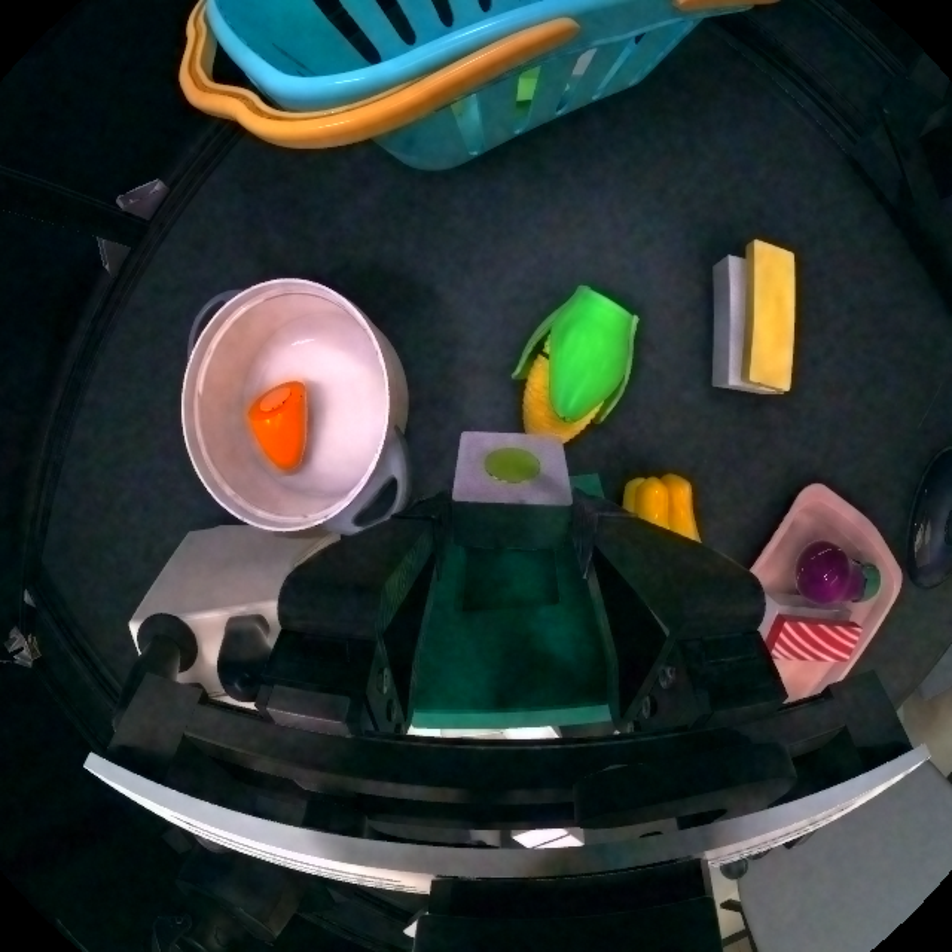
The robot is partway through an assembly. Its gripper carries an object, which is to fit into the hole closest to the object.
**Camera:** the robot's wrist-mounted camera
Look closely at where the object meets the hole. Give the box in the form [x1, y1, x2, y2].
[430, 450, 650, 670]
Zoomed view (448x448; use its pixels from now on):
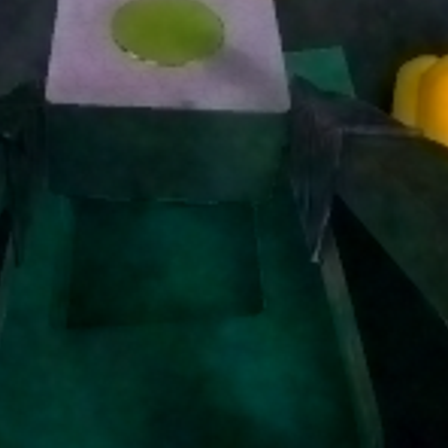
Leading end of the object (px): [160, 122]
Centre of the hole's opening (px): [155, 238]
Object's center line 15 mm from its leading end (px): [165, 57]
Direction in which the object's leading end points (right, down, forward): [-0.01, 0.77, 0.64]
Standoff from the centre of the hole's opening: 19 mm
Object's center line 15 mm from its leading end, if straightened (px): [148, 55]
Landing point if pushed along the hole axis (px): [172, 194]
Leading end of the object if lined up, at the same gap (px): [141, 167]
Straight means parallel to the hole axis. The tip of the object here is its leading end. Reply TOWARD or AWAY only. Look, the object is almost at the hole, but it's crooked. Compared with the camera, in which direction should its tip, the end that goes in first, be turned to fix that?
TOWARD
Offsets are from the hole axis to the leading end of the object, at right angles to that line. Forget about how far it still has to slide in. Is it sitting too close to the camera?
No
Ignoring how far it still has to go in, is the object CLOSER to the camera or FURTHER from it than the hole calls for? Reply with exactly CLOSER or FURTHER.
FURTHER
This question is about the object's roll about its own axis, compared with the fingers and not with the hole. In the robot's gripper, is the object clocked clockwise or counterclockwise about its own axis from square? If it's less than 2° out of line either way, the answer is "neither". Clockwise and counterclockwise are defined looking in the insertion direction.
neither
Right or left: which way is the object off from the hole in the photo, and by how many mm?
Right, 5 mm
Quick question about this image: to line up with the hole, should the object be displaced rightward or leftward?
It should be displaced leftward.
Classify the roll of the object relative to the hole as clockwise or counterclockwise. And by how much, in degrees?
Clockwise, 0.3°
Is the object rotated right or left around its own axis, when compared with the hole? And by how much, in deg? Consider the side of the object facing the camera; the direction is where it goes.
Left, 0.3°
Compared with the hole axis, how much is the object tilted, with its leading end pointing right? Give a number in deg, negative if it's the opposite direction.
-10.4
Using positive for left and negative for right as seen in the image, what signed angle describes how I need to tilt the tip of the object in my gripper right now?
-10.4°
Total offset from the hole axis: 11 mm
